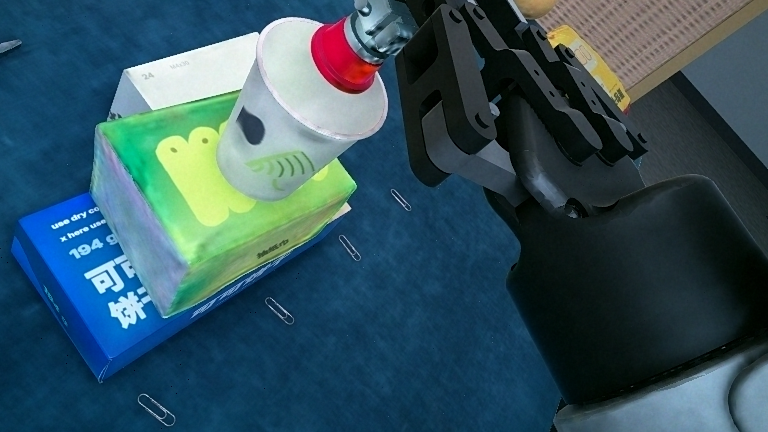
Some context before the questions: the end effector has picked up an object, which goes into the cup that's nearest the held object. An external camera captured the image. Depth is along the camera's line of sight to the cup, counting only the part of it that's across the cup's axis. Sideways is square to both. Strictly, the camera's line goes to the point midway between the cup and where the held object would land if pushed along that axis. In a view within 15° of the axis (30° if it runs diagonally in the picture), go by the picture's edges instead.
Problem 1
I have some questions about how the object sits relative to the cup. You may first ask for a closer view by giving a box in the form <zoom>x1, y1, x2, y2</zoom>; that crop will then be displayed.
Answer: <zoom>230, 0, 470, 240</zoom>
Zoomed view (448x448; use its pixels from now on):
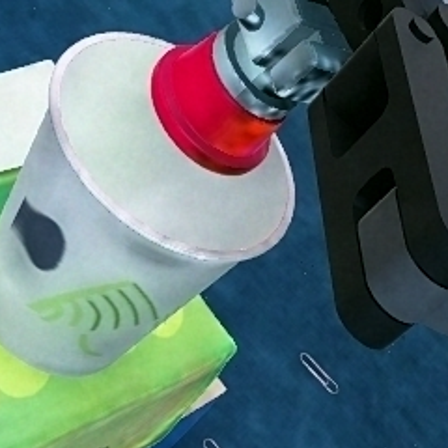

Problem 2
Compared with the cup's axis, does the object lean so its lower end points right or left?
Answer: left

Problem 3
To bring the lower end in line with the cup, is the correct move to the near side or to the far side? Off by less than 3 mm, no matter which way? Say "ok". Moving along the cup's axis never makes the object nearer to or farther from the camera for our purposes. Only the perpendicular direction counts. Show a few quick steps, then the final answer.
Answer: Lower end at [204, 117], cup at [180, 142]
Gap along the axis ≈ 7.4 mm
Pushed straight in, it lands at [191, 134]
Its miss has a component of 12.6 px to the far side
Scale that way ≈ 2.36 px/mm
Offset = 12.6 / 2.36 = 5.3 mm
Answer: near side

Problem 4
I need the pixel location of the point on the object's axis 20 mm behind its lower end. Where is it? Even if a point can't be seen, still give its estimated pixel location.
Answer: [252, 75]

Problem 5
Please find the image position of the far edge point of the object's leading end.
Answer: [228, 84]

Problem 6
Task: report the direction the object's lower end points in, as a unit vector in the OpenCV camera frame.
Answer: [-0.66, 0.36, 0.67]

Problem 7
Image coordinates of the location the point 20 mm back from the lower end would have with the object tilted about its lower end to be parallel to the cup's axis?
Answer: [242, 66]
